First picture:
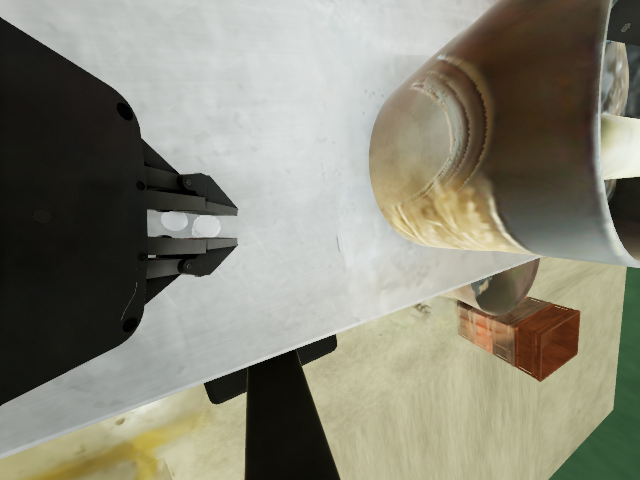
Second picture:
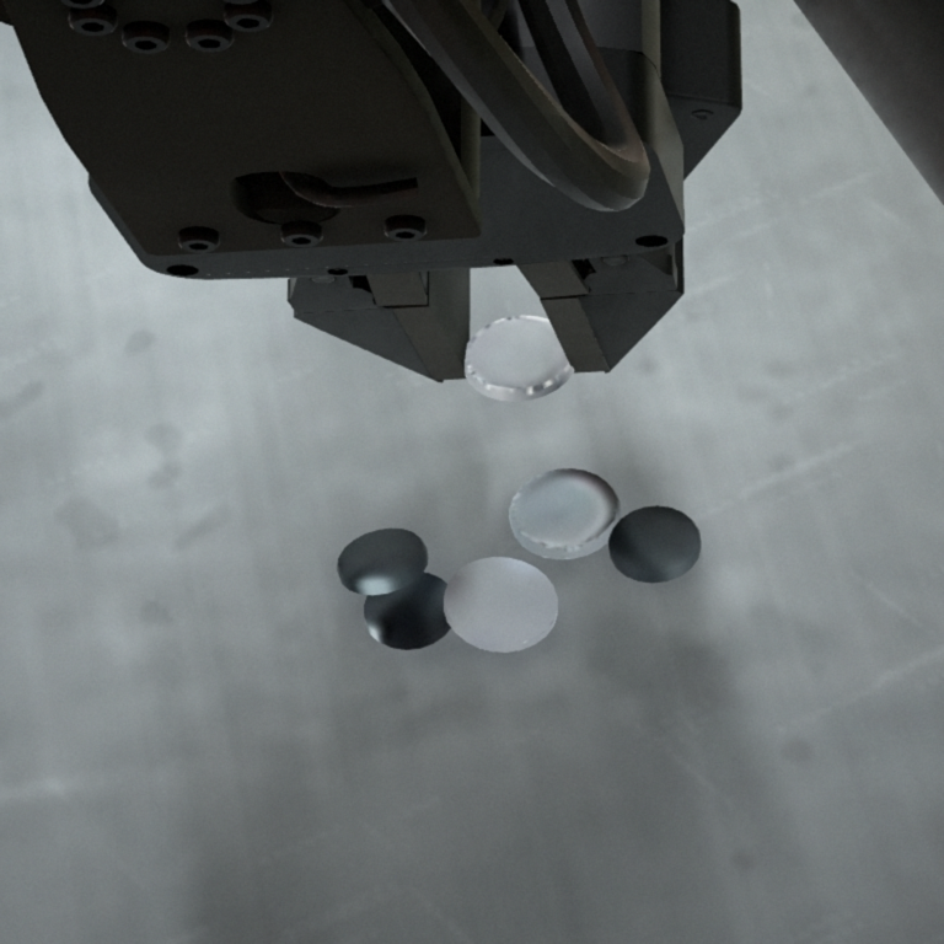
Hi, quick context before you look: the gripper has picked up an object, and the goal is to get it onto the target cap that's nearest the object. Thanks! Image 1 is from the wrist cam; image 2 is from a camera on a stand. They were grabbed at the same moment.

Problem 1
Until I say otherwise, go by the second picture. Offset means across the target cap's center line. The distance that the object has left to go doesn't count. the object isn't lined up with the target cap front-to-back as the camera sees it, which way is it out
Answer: back, away from the camera
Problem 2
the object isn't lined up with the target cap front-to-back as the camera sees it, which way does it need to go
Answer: forward, toward the camera
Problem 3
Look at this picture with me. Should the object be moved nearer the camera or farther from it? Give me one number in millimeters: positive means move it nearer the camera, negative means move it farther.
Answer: +10 mm
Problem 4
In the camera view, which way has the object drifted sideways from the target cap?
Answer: To the left
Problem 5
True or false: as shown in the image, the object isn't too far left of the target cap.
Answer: False
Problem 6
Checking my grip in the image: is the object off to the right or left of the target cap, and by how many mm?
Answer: Left, 4 mm
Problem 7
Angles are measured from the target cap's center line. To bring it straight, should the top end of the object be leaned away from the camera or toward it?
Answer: Lean it 4.0 degrees toward the camera.
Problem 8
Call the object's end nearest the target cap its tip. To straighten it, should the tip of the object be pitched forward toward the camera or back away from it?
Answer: The tip should be pitched back away from the camera.
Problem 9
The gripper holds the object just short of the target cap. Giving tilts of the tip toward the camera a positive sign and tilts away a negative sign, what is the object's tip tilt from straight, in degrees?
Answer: +4.0°
